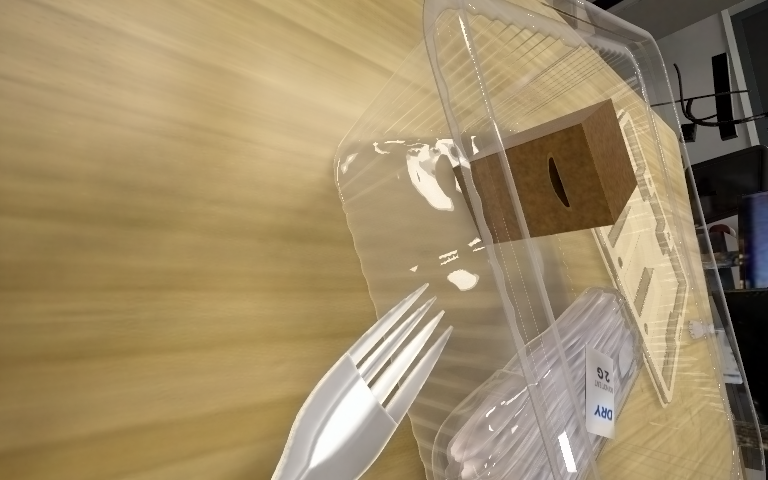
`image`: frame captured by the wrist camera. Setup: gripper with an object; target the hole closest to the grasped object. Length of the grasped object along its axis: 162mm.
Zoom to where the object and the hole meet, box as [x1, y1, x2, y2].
[190, 40, 630, 480]
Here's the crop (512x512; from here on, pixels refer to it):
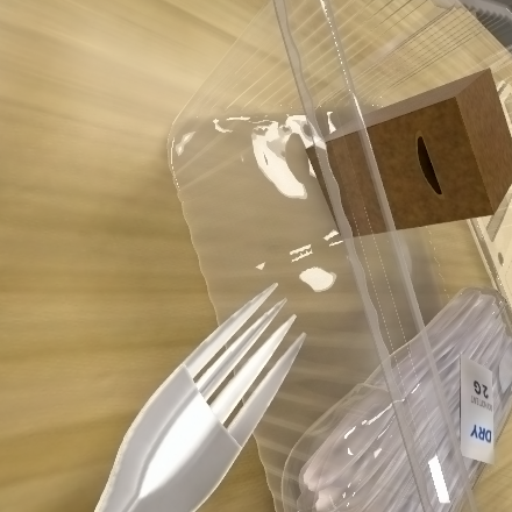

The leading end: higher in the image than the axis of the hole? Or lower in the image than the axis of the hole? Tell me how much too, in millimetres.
0.6 mm higher

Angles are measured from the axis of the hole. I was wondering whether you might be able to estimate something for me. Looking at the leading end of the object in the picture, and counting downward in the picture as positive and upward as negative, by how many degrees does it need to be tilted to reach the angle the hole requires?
+6°
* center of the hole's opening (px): (426,166)
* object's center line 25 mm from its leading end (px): (237,373)
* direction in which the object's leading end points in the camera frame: [0.59, -0.53, 0.61]
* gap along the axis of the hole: 112.6 mm
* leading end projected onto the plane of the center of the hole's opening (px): (428,165)
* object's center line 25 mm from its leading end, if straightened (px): (235,365)
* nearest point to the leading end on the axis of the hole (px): (290,308)
